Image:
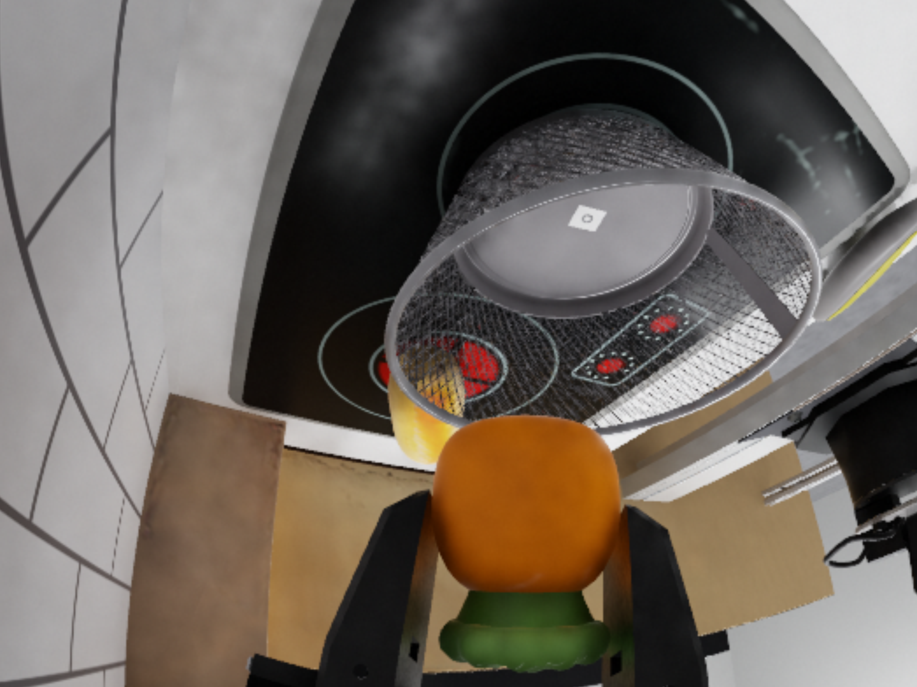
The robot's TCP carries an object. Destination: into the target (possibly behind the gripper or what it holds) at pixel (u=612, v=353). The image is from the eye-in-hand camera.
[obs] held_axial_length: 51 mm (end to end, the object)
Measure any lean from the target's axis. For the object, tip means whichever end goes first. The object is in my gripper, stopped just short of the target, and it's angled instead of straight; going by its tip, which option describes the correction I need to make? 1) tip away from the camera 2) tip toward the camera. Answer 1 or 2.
1
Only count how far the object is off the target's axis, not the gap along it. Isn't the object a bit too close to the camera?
Yes
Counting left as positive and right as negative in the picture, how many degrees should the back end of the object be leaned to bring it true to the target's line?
-6°
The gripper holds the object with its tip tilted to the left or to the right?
The tip is tilted to the right.
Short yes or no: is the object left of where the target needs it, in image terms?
Yes
